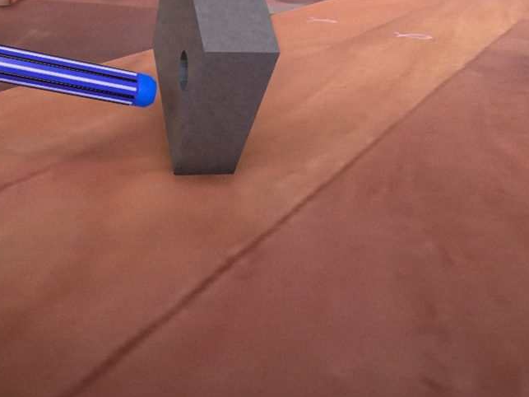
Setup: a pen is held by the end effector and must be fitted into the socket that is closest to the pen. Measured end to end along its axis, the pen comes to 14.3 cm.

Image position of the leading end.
(152, 92)
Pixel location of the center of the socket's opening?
(183, 71)
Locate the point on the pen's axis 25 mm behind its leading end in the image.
(31, 69)
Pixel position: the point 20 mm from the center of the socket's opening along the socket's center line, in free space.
(86, 70)
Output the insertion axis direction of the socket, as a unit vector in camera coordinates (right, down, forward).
[0.98, -0.05, 0.18]
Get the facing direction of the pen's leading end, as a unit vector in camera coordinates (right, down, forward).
[0.94, 0.09, 0.34]
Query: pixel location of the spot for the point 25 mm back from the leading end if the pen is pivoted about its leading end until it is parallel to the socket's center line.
(29, 92)
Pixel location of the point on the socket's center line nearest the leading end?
(153, 71)
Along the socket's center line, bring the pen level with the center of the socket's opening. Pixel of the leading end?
(182, 92)
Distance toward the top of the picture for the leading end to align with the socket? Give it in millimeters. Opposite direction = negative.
4.2
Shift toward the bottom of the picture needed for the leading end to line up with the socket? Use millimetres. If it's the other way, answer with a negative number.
-4.2
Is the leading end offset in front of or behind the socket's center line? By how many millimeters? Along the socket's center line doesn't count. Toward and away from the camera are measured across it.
Behind, 0.5 mm
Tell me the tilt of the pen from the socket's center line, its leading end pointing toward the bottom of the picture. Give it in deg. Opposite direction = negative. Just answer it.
10
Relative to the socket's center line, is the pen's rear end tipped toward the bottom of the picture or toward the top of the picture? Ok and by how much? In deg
Up, 10 degrees
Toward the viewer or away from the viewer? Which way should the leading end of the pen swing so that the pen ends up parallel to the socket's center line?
Toward
